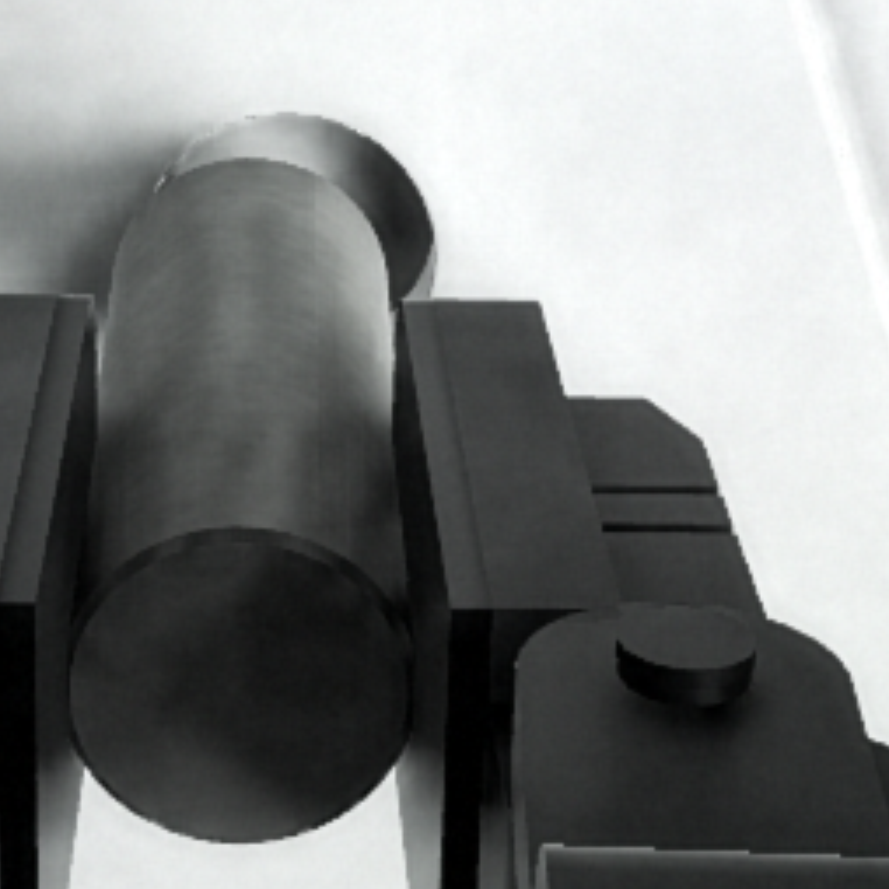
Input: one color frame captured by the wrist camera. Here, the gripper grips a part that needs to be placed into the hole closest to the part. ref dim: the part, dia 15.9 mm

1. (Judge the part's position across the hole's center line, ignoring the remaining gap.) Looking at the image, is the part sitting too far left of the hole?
Yes

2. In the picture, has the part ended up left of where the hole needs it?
Yes

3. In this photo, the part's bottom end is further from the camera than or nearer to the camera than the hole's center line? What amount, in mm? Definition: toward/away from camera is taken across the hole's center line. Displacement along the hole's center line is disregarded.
further, 1.1 mm

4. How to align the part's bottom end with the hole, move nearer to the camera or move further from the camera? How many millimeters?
nearer, 1.1 mm

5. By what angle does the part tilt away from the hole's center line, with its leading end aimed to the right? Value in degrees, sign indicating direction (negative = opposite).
-4

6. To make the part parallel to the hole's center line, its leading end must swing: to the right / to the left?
right

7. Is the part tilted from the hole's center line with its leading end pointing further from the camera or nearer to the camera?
nearer
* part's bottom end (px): (249, 284)
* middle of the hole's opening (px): (288, 255)
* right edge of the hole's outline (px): (432, 282)
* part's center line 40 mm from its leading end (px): (241, 599)
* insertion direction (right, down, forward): [0.07, -0.35, 0.93]
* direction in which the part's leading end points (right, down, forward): [0.01, -0.39, 0.92]
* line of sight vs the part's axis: 22 degrees
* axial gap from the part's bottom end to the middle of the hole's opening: 3.3 mm
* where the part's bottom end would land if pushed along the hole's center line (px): (253, 266)
